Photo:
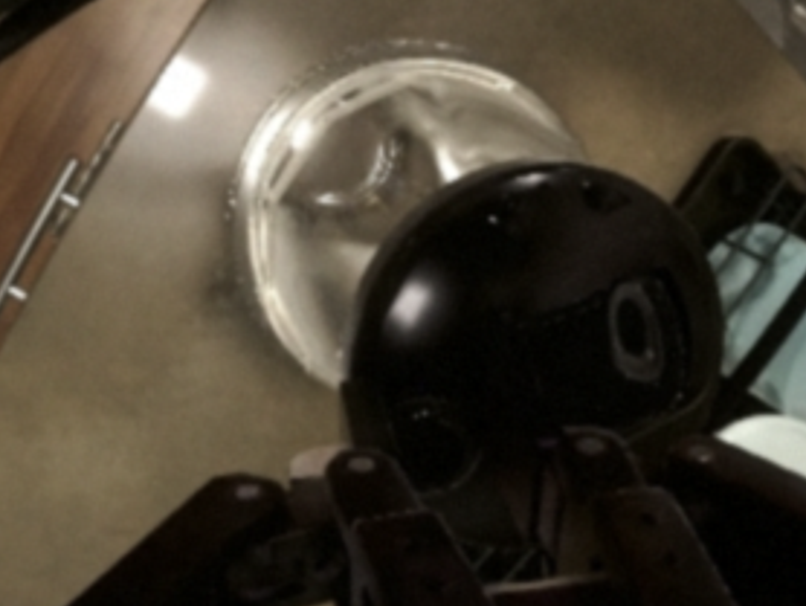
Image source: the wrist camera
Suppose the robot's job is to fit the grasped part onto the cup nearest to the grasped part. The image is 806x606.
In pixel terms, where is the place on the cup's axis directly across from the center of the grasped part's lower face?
[458, 269]

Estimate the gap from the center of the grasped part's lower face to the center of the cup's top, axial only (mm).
9.9 mm

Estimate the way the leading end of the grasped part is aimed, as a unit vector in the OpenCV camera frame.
[-0.04, -0.35, 0.94]

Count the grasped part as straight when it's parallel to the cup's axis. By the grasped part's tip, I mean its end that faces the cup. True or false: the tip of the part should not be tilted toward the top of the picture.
False

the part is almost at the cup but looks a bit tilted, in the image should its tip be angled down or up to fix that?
its tip should be angled up.

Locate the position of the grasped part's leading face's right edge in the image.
[699, 355]

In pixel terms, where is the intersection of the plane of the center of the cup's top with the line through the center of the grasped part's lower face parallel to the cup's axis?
[522, 341]

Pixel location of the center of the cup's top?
[447, 258]

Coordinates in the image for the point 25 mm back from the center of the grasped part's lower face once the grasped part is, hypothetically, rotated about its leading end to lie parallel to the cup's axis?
[576, 400]

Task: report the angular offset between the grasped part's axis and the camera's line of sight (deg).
28°

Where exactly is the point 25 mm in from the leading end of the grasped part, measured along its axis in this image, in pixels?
[575, 392]

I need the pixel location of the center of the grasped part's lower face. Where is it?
[536, 356]

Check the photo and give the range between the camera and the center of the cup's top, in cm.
19.2 cm

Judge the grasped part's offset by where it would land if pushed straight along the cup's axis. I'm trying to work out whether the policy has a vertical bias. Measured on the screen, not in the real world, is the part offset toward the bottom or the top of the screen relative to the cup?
Bottom

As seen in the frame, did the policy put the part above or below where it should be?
Below
